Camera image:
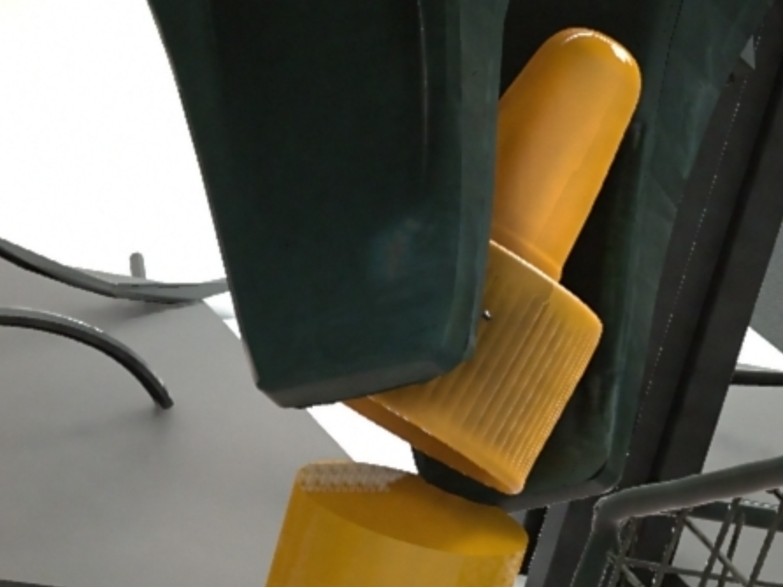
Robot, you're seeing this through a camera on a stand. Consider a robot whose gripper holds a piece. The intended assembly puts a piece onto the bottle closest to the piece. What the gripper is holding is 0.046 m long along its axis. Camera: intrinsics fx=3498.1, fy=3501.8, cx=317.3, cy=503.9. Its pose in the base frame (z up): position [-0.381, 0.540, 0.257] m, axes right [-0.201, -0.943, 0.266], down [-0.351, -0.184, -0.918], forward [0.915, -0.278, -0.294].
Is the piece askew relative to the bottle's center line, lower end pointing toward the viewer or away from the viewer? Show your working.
If it were straight, the piece would be seen about 75° from end-on
It's seen about 94° from end-on
Its rear end leans 94 - 75 = 19° away from the viewer, so its lower end points toward the viewer
=> toward
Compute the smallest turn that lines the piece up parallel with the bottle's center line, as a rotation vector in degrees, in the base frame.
[-20, -14, 0]
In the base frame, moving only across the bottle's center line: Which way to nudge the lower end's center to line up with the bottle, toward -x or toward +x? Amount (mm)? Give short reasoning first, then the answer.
Move to the right ≈ 5.2 mm, along [-0.31, -0.95, 0.00]
Move away from the viewer ≈ 1.1 mm, along [0.95, -0.31, 0.00]
x: 5.2 × -0.31 + 1.1 × 0.95 = -0.6 mm
=> -x, 0.6 mm
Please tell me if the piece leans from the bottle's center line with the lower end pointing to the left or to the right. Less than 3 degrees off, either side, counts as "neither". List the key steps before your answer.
Lower end at (386,419)
30 mm back along its center line: (531,171)
If it were straight, that would be at (466,145)
The difference has a component of 70.2 px to the right
At about 9.71 px/mm, that's 70.2 / 9.71 = 7.2 mm
Its rear end leans asin(7.2 / 30) = 14° that way, so its lower end points to the left
=> left
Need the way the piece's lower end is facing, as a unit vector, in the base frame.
[-0.24, 0.33, -0.91]
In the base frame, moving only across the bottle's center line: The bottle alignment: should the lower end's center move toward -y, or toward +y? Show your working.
Move to the right ≈ 5.2 mm, along [-0.31, -0.95, 0.00]
Move away from the viewer ≈ 1.1 mm, along [0.95, -0.31, 0.00]
y: 5.2 × -0.95 + 1.1 × -0.31 = -5.3 mm
=> -y
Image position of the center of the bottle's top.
(412,506)
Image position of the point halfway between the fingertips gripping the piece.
(455,434)
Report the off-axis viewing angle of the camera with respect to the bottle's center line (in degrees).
73 degrees
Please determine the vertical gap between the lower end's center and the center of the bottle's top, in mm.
8.6 mm
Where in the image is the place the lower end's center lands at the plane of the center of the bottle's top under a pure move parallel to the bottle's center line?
(363,495)
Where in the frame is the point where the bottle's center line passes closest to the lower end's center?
(434,430)
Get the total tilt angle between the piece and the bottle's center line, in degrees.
24 degrees
